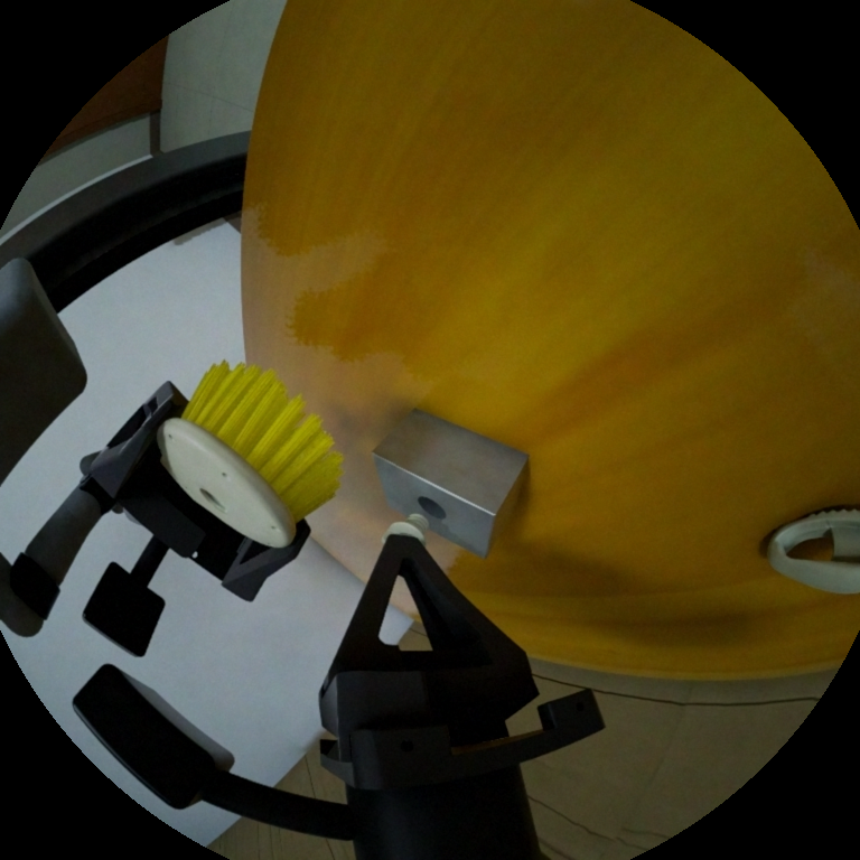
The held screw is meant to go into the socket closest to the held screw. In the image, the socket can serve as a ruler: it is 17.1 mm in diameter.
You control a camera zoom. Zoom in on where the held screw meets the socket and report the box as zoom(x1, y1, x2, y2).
zoom(360, 450, 480, 570)
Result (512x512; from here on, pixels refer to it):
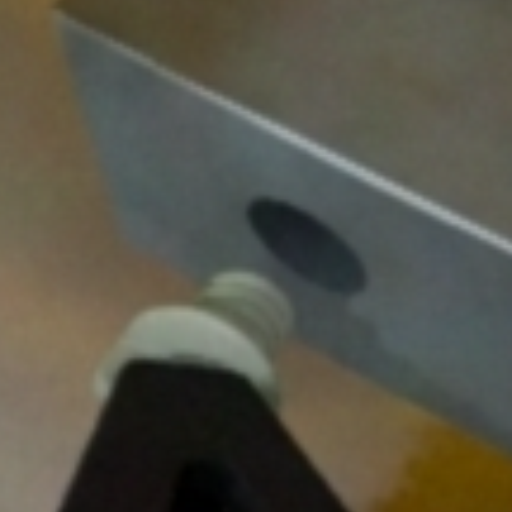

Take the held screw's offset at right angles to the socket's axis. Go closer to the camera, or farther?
Closer.

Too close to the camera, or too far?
Too far.

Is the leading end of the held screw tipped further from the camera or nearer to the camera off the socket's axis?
Further

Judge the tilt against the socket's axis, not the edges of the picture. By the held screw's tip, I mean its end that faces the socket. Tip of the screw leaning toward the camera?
No

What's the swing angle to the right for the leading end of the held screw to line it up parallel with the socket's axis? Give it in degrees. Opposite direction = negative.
1.5
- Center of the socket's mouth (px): x=306, y=247
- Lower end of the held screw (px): x=253, y=303
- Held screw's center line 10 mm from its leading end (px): x=219, y=352
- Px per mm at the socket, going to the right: 8.5
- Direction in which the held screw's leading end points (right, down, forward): [0.38, -0.35, 0.86]
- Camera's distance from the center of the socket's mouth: 16.5 cm
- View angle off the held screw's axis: 44.5 degrees
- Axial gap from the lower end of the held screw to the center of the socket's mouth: 6.5 mm
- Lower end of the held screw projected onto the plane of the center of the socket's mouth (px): x=283, y=264
